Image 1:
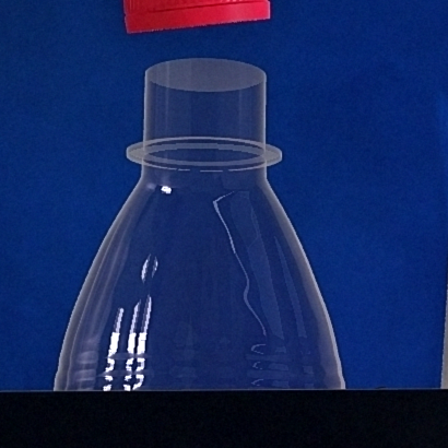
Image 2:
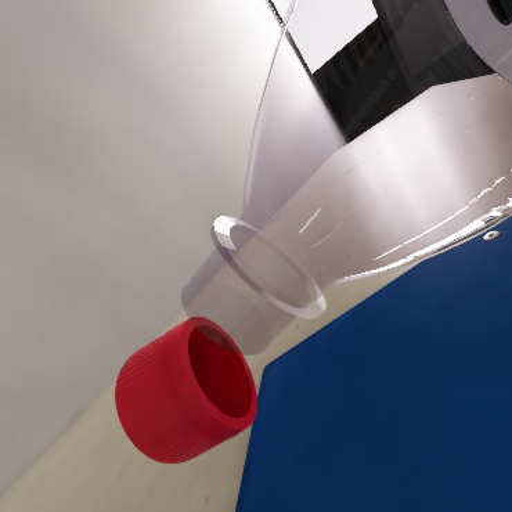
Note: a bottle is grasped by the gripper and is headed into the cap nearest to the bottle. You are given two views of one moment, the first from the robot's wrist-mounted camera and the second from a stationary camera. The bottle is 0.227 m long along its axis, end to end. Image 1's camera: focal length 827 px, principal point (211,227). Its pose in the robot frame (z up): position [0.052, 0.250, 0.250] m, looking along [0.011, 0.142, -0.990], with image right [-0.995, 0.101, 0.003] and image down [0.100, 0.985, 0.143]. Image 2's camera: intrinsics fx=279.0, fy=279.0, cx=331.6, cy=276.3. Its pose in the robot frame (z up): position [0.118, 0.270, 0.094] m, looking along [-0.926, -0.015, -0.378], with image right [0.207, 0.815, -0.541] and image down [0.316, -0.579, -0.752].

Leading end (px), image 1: (205,75)
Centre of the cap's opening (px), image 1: (198,25)
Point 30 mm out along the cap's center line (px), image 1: (212,160)
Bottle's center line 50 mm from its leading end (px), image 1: (201,316)
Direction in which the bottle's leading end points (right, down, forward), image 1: [0.02, -1.00, 0.10]
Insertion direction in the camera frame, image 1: [-0.10, -0.97, -0.23]
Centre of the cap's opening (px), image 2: (223,368)
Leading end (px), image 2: (230,313)
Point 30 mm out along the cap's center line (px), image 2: (322,310)
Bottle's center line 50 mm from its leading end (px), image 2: (375,154)
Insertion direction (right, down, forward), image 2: [-0.86, 0.51, -0.02]
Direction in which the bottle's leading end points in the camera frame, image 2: [-0.68, 0.70, 0.21]
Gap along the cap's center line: 10 mm
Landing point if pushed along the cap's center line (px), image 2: (194,335)
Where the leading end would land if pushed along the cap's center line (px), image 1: (200,25)
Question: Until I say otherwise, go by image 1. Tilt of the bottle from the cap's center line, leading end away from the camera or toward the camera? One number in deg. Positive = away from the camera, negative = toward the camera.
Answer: 19
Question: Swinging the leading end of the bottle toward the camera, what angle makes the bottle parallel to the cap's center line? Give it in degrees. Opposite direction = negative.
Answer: 19
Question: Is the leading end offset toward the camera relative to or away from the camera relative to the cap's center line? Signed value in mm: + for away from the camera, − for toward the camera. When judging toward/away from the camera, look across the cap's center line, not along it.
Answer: -12
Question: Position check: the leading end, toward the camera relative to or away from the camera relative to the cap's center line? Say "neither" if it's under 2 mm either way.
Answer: Toward
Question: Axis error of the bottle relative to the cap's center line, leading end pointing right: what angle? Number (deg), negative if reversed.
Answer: 7
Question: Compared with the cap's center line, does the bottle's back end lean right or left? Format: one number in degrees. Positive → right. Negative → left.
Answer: -7
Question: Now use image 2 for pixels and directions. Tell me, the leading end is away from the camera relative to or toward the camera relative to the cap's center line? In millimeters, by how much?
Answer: Toward, 4 mm
